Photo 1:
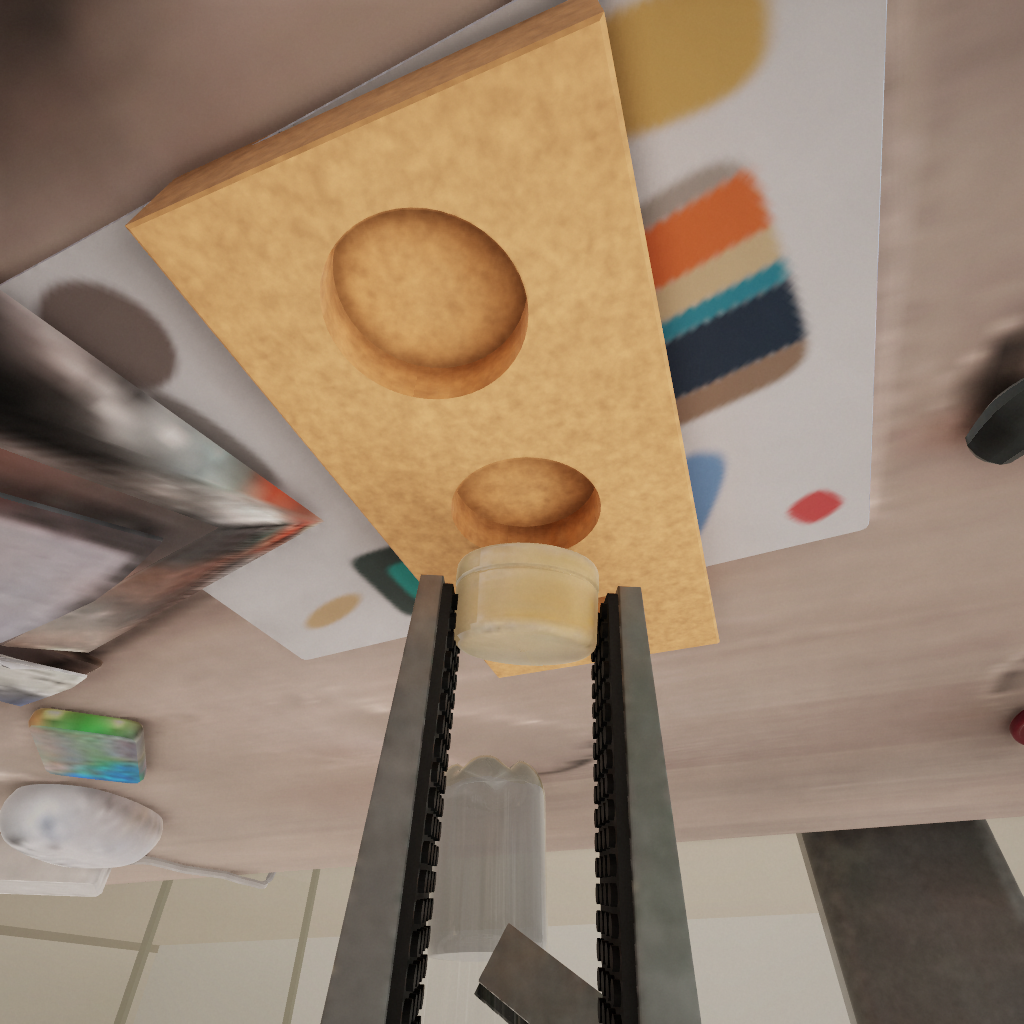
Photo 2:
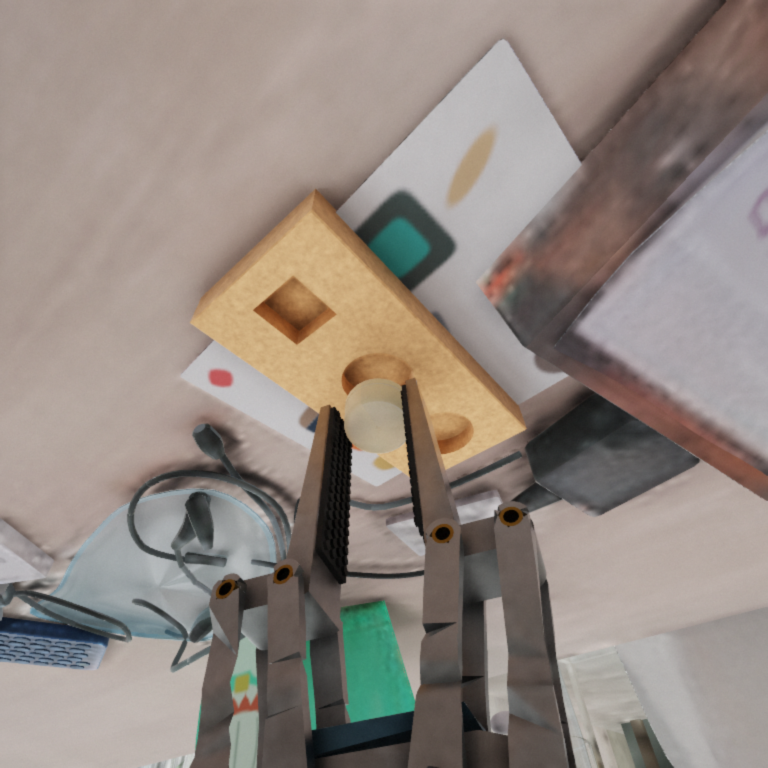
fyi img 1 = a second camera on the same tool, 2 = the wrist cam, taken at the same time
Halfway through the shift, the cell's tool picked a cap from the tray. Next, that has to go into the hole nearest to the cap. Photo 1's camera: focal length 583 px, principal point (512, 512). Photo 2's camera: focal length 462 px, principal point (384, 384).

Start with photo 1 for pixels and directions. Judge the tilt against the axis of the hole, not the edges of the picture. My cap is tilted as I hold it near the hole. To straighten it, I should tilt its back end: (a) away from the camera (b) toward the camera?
b
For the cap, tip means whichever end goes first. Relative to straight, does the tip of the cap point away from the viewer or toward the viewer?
toward
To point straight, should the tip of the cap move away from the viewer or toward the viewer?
away
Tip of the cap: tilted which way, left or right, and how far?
3° to the right
